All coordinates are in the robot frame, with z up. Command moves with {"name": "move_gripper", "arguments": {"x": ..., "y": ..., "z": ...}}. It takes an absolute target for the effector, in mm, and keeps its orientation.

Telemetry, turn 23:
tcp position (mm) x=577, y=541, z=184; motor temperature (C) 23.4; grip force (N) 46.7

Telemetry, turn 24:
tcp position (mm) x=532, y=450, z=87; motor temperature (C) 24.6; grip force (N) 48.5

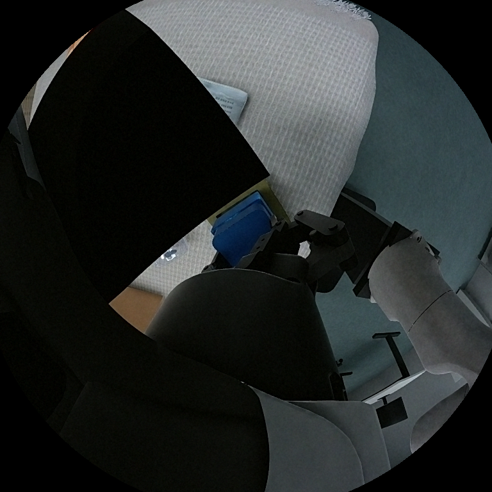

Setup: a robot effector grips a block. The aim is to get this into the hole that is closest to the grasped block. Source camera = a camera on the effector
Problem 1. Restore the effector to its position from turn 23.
{"name": "move_gripper", "arguments": {"x": 577, "y": 541, "z": 184}}
